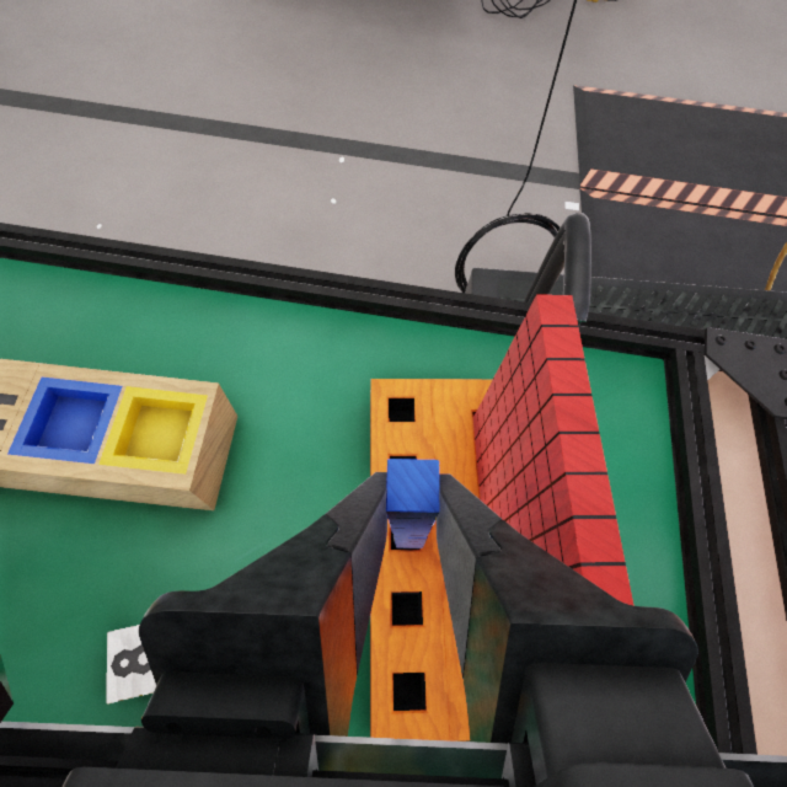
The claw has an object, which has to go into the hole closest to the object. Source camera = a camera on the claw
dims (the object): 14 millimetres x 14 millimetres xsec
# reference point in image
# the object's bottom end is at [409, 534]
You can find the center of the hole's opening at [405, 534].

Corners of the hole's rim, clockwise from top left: [389, 518], [420, 518], [421, 550], [389, 550]
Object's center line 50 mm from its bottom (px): [410, 523]
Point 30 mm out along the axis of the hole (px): [409, 523]
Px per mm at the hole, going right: 1.9
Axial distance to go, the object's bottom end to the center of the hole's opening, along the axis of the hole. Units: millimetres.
Unclear from nearly end-on: roughly 0 to 26 mm. A side view would settle it.
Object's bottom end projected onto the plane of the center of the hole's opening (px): [409, 535]
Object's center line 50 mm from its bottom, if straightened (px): [419, 514]
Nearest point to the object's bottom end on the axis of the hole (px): [405, 533]
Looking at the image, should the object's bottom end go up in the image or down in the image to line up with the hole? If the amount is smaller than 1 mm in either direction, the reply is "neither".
neither
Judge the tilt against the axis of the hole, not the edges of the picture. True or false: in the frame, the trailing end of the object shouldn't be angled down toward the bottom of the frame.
True
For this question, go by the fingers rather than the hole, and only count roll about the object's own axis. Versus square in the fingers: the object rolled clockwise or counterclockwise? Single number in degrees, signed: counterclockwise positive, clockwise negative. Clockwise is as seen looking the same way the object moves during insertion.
+0.4
